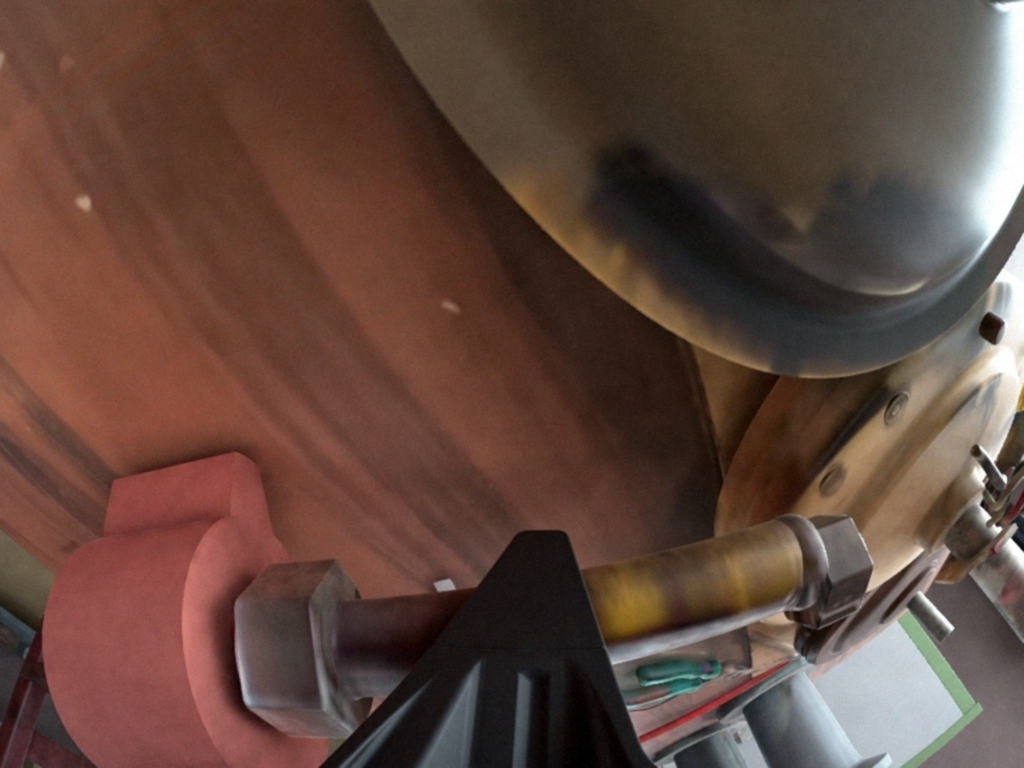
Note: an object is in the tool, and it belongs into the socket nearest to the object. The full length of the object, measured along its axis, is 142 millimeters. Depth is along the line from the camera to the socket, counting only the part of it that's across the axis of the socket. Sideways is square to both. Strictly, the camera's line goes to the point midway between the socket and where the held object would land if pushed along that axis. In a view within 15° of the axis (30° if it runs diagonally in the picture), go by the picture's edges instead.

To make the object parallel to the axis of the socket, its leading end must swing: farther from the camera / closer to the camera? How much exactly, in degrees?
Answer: 0.4° closer
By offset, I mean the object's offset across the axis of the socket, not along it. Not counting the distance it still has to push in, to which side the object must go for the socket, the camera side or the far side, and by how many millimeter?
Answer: To the far side, 11 mm.
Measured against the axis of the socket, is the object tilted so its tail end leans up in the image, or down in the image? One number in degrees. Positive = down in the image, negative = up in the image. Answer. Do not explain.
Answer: +5.5
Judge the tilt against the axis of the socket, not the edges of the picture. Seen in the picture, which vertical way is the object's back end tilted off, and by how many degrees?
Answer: Down, 5.5°
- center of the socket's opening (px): (273, 655)
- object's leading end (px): (274, 650)
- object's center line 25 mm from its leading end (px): (373, 647)
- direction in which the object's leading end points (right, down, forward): [-0.99, 0.15, -0.07]
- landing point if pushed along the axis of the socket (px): (251, 652)
